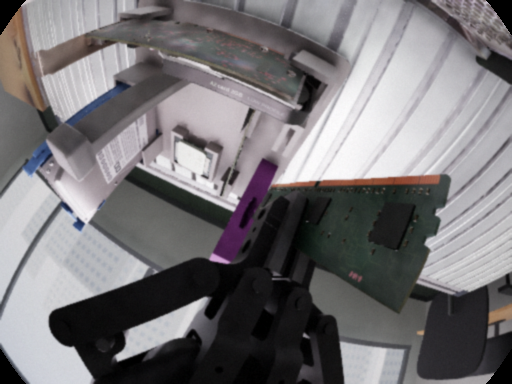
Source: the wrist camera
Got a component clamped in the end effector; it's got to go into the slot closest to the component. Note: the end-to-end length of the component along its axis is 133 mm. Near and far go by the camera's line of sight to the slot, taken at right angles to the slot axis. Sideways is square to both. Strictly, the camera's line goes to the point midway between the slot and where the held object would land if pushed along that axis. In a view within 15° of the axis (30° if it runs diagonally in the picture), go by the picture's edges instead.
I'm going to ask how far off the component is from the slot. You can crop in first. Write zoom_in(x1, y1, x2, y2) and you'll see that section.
zoom_in(150, 0, 420, 270)
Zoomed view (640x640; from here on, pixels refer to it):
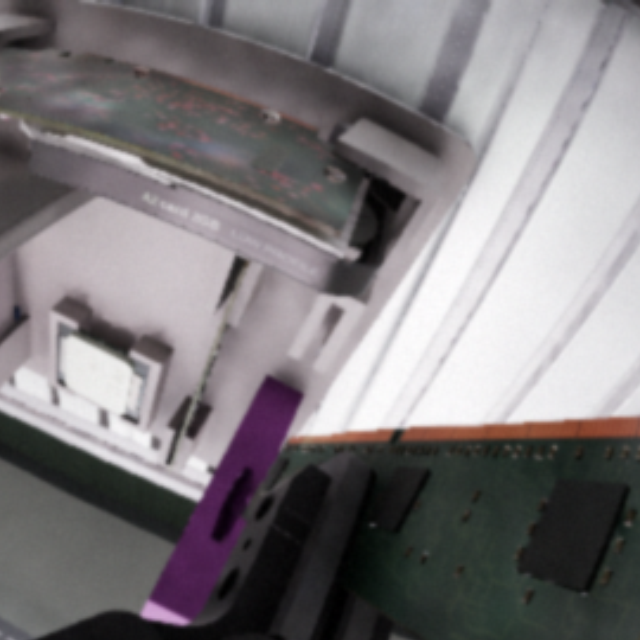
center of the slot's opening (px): (234, 502)
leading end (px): (266, 477)
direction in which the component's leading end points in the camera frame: [-0.22, -0.01, 0.98]
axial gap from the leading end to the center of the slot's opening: 26.9 mm
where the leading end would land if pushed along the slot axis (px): (241, 513)
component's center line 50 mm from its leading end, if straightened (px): (334, 379)
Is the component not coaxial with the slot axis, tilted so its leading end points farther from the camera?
yes
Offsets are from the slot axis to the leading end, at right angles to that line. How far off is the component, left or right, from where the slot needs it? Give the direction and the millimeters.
4.3 mm right
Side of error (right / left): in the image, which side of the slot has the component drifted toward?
Right
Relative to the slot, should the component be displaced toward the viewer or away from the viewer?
Away from the viewer
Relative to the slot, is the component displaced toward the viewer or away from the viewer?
Toward the viewer
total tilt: 33 degrees
